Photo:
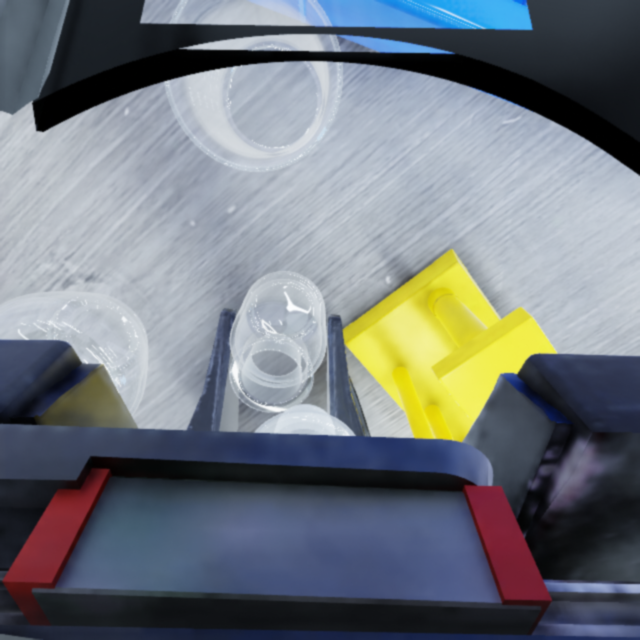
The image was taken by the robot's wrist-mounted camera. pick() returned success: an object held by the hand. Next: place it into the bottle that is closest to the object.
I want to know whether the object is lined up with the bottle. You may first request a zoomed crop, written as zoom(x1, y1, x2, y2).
zoom(220, 290, 430, 500)
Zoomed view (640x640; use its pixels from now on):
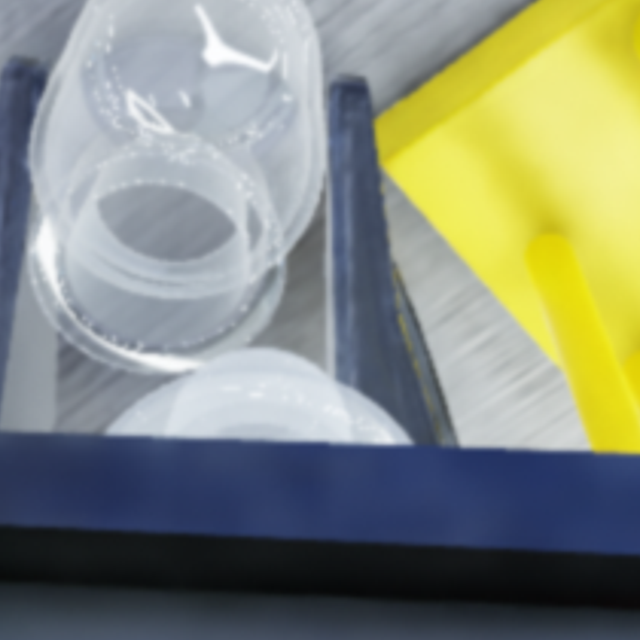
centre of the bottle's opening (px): (156, 268)
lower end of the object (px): (259, 426)
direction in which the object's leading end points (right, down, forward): [-0.02, -0.30, 0.95]
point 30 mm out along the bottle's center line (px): (128, 409)
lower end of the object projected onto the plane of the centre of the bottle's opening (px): (262, 353)
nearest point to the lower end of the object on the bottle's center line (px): (143, 335)

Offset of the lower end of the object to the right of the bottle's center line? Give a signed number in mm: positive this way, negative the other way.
+14.9

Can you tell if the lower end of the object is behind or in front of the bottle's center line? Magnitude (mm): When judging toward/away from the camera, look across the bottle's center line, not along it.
behind, 11.1 mm

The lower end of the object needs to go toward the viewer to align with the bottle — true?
yes
